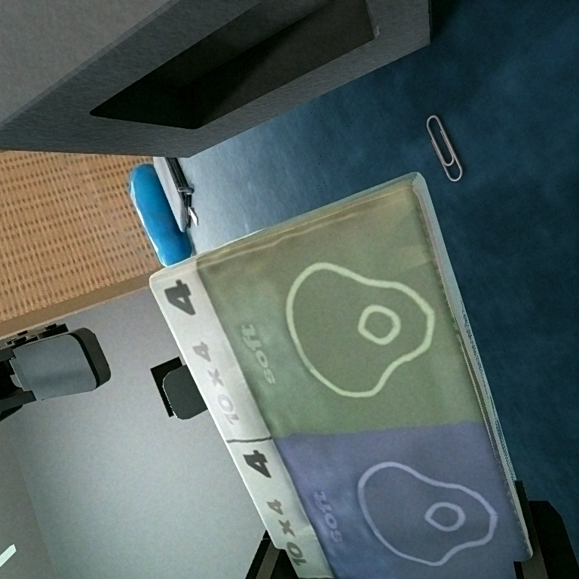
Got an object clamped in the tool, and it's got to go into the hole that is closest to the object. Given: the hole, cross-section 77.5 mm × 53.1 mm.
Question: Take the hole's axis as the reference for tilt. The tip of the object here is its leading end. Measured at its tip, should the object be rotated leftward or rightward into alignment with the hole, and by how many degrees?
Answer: Rightward, 2.9°

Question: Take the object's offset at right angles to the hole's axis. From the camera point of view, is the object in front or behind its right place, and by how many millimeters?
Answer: In front, 12.0 mm

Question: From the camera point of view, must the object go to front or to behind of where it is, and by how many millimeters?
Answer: To behind, 12.0 mm

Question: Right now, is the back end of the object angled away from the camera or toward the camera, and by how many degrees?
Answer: Away from the camera, 2.2 degrees

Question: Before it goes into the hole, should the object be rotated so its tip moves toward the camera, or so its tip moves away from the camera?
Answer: It should be rotated so its tip moves away from the camera.
